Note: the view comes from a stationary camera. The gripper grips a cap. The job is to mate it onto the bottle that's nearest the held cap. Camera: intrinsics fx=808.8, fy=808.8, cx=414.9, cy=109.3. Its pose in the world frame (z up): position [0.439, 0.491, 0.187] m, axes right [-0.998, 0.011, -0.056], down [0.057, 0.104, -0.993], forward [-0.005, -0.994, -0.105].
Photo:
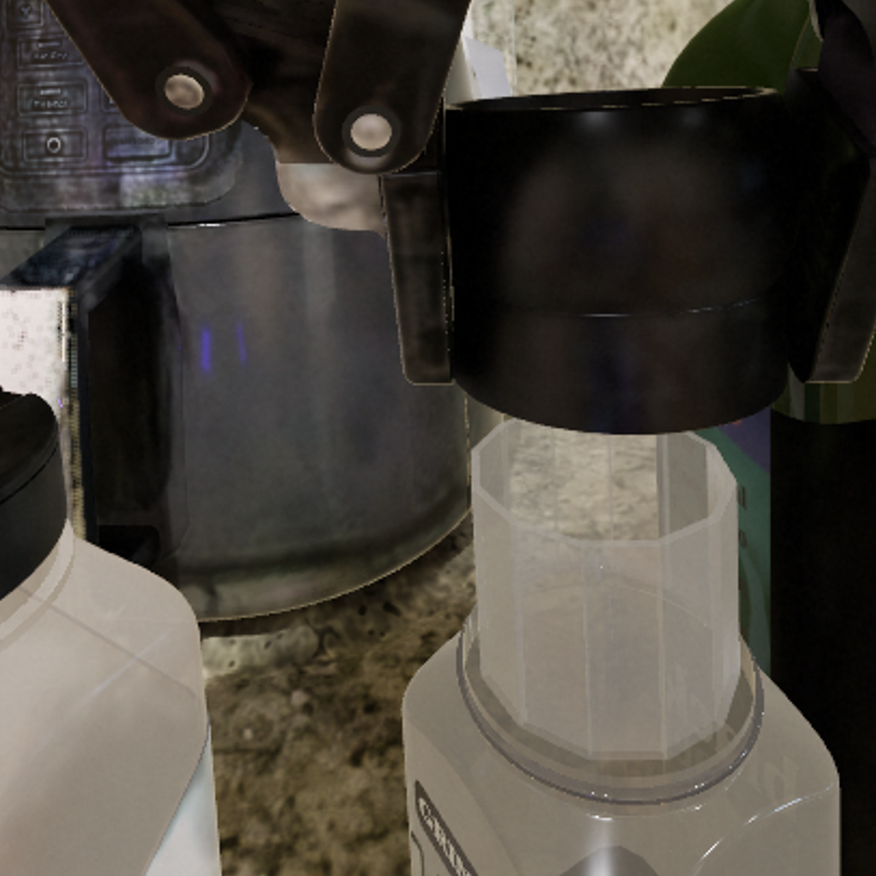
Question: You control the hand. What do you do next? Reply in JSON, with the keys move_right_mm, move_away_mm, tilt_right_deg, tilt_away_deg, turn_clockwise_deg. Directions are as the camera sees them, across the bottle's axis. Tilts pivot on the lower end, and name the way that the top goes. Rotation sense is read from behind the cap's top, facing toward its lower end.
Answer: {"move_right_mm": -2.7, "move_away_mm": 8.0, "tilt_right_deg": 1, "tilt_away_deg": -3, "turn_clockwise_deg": 0}
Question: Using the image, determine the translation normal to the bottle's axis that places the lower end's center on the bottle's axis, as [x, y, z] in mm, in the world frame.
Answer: [0.9, -8.5, 0.0]
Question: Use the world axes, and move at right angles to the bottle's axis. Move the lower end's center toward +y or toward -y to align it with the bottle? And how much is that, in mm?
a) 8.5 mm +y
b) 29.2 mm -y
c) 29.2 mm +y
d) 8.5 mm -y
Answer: d
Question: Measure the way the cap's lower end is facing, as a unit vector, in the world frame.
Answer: [0.00, 0.05, -1.00]
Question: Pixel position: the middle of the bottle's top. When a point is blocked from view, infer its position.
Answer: [596, 465]
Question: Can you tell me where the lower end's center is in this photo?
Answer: [611, 363]
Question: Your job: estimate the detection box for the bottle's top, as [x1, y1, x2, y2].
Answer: [469, 405, 733, 548]
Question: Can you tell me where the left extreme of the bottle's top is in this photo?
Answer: [469, 457]
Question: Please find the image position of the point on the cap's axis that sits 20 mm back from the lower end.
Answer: [605, 228]
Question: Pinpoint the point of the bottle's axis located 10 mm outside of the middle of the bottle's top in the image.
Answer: [594, 405]
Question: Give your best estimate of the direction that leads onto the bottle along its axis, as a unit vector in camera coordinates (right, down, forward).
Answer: [0.06, 0.99, 0.10]
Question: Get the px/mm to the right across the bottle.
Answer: 6.4
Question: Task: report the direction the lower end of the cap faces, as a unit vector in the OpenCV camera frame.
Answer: [0.06, 1.00, 0.05]
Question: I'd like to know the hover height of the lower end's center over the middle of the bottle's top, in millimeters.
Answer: 20.7 mm
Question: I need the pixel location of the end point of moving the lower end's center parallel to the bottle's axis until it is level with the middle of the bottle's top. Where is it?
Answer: [616, 495]
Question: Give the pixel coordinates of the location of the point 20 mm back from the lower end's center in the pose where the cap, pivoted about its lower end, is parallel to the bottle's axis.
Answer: [607, 229]
